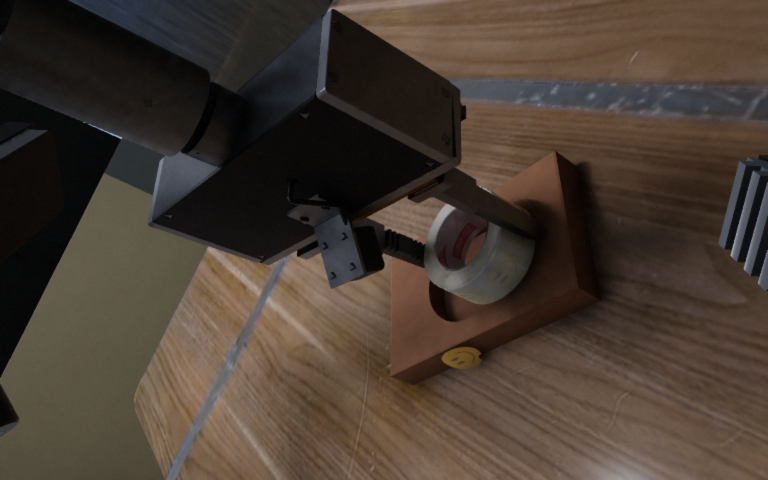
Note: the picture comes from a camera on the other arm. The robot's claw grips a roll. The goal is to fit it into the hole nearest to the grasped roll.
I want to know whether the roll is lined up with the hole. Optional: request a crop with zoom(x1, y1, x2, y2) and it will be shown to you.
zoom(370, 150, 610, 390)
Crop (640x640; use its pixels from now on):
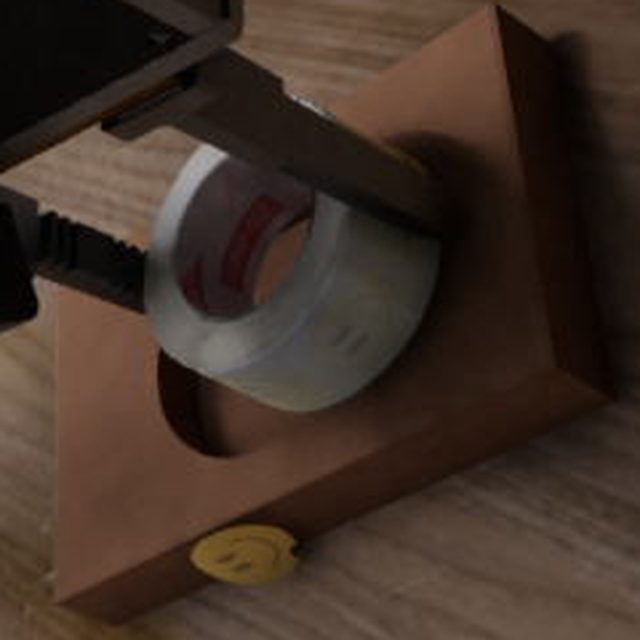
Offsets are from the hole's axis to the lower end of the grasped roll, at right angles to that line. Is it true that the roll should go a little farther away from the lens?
Yes
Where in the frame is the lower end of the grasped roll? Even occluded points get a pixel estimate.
[332, 277]
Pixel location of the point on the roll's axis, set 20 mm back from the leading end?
[274, 245]
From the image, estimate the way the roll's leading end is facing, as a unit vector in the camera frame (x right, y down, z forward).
[0.75, 0.38, 0.54]
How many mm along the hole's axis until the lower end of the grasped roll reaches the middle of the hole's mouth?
2 mm
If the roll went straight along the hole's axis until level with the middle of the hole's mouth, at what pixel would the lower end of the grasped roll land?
[338, 281]
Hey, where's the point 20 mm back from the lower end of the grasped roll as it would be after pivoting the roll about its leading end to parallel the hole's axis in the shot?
[273, 244]
